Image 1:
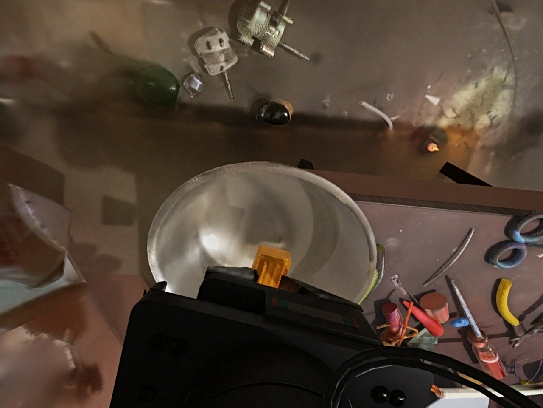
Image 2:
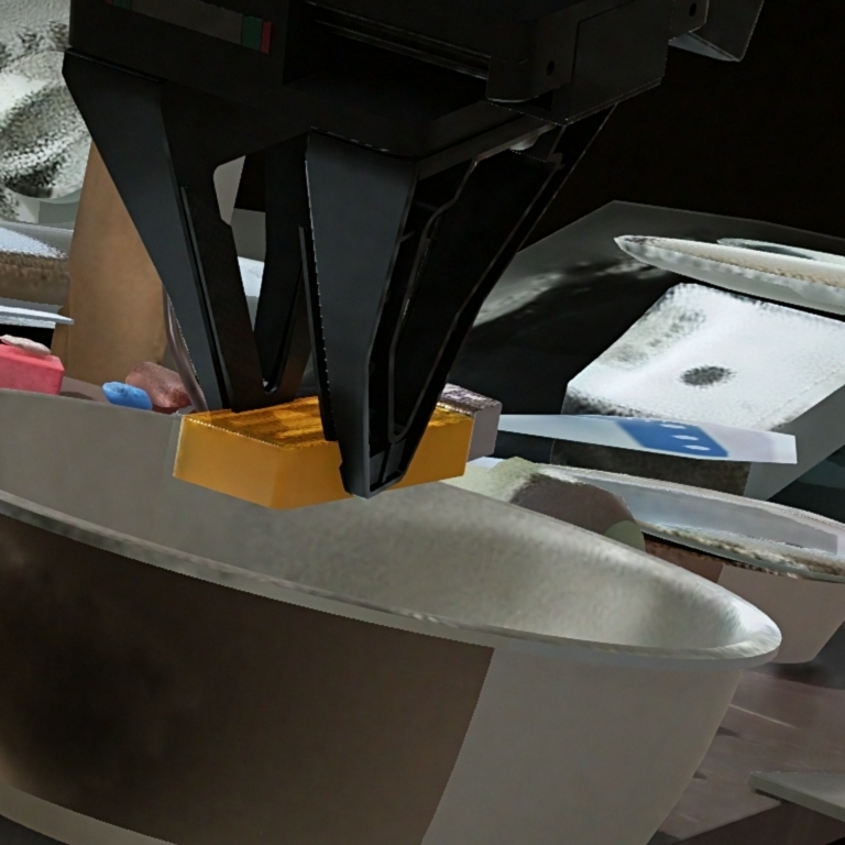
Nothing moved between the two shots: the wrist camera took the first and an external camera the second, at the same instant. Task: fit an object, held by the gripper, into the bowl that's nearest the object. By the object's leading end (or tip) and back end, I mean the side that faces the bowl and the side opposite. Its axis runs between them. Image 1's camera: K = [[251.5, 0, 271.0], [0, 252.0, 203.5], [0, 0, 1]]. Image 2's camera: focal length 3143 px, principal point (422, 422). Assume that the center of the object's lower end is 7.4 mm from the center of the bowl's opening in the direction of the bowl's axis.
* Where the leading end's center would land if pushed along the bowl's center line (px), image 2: (344, 508)

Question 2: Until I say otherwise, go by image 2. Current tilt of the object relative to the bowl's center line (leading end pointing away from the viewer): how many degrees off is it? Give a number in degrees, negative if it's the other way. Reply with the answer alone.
+5

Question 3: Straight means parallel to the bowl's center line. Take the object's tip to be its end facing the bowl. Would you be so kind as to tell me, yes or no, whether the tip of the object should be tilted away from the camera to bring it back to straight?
No
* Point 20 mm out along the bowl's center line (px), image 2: (340, 405)
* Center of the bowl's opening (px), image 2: (314, 514)
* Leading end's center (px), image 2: (354, 469)
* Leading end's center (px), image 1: (259, 292)
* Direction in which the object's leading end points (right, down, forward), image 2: [-0.17, 0.96, 0.20]

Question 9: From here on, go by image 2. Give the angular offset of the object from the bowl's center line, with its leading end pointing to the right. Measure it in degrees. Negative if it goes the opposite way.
+4
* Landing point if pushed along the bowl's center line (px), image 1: (259, 285)
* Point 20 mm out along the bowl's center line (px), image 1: (259, 290)
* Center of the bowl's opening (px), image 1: (261, 269)

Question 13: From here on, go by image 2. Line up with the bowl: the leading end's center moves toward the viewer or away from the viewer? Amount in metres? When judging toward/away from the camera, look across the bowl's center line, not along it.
0.015 m toward

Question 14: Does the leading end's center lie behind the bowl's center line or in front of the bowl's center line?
Behind

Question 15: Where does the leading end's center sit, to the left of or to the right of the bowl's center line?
Right

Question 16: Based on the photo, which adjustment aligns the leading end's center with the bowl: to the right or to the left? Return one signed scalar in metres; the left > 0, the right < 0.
+0.005
